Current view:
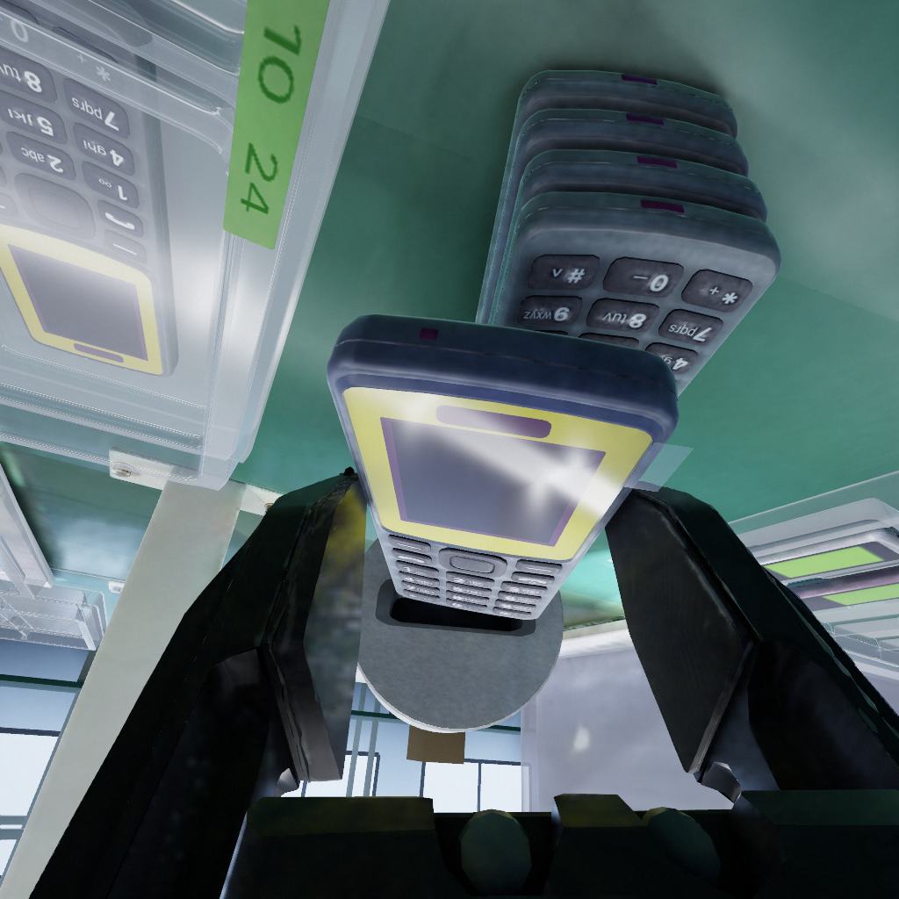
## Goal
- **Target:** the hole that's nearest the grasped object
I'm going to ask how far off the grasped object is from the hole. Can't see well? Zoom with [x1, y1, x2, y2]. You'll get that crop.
[300, 360, 700, 760]
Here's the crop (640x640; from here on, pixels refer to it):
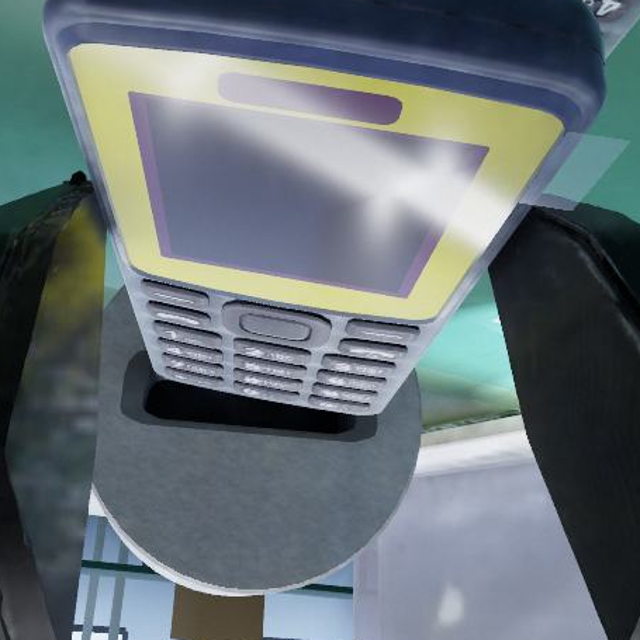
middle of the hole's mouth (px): [251, 394]
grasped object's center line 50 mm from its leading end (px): [279, 296]
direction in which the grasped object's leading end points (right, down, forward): [-0.01, 0.51, 0.86]
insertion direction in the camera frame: [-0.09, 0.50, 0.86]
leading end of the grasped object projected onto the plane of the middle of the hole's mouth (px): [259, 394]
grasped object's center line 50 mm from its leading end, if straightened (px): [306, 299]
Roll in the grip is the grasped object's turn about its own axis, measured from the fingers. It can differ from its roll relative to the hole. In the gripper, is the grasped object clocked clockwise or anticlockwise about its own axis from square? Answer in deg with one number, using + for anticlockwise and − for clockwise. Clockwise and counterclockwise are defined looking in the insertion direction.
-11
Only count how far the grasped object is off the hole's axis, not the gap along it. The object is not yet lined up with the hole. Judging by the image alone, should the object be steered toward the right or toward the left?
Toward the left
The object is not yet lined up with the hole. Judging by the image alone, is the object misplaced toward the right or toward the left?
Toward the right
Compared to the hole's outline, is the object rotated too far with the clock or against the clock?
with
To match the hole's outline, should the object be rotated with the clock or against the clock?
against
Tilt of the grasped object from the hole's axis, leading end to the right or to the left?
right
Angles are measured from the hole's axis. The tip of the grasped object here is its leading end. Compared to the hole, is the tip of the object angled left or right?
Right.
